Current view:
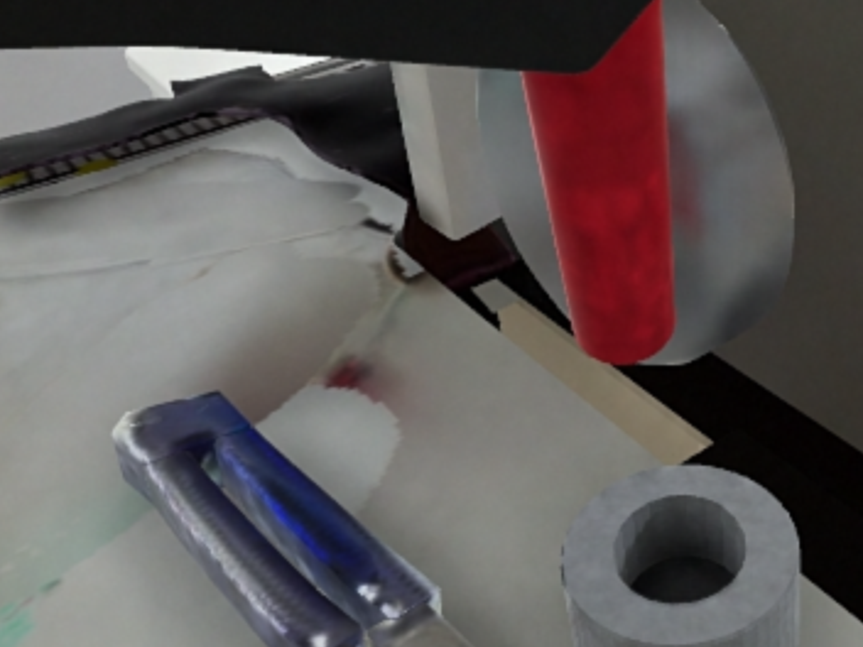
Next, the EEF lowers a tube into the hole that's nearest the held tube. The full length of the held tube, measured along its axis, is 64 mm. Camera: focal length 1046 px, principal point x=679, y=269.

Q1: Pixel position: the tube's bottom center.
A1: x=624, y=322
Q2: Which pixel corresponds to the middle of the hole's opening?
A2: x=679, y=546
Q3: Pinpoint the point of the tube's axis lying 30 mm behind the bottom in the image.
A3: x=597, y=116
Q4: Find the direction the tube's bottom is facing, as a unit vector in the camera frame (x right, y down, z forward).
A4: [0.05, 0.72, 0.69]
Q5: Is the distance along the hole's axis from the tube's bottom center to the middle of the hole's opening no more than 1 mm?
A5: No
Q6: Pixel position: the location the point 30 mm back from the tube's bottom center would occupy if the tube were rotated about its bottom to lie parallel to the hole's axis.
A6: x=598, y=89
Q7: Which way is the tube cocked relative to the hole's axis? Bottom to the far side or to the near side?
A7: Far side
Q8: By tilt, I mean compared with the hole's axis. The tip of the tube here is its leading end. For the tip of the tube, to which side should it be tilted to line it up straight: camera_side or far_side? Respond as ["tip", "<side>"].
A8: ["tip", "camera_side"]
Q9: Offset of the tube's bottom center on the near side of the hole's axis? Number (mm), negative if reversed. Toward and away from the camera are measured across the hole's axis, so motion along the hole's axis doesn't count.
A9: -8.4
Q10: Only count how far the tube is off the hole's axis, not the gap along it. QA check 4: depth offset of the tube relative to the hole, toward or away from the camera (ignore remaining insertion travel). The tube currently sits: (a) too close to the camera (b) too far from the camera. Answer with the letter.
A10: b
